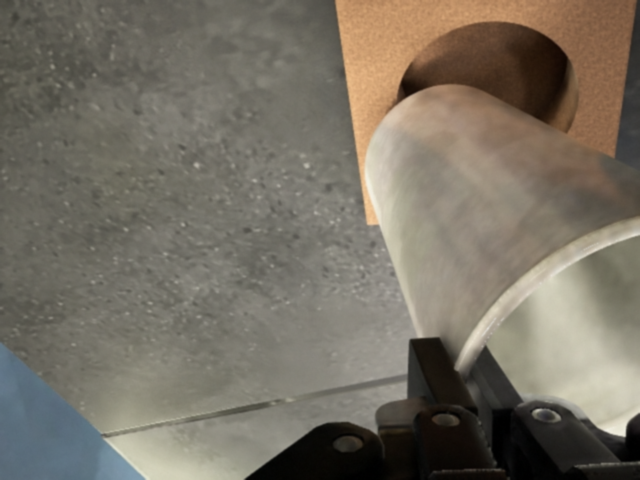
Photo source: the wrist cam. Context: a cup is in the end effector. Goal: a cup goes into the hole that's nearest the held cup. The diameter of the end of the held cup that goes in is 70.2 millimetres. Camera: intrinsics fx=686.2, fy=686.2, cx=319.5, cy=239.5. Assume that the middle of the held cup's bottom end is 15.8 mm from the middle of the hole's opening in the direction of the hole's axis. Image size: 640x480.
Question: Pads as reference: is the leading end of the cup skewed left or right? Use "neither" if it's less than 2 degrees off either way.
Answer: Left
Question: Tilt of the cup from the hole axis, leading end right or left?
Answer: Left
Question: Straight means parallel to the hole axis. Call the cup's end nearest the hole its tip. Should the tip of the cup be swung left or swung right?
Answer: It should be swung right.
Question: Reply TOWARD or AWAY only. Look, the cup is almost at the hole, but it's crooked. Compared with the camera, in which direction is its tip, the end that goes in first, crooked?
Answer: AWAY
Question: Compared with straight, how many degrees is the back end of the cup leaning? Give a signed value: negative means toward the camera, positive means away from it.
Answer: -11°
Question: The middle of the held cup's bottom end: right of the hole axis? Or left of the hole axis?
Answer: Left
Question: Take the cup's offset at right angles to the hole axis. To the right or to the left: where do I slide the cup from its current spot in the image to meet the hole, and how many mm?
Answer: To the right, 19 mm
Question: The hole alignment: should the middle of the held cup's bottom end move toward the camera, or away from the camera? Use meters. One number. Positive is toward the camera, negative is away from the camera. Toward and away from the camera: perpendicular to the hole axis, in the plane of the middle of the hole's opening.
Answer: 0.015
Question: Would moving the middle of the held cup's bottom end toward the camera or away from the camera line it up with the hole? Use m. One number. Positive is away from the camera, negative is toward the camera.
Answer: -0.015
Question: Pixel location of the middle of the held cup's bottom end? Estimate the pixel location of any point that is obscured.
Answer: (440, 160)
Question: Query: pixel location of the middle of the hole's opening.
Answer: (485, 106)
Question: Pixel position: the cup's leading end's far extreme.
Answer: (448, 227)
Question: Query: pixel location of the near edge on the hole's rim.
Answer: (483, 21)
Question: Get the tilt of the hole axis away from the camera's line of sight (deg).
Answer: 30 degrees
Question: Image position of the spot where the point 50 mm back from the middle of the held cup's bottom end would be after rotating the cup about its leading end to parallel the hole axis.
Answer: (439, 238)
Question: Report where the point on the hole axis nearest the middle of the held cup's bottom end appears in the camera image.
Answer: (487, 126)
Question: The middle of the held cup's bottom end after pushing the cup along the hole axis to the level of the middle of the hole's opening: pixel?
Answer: (440, 139)
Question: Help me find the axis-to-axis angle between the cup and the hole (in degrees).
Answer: 21 degrees
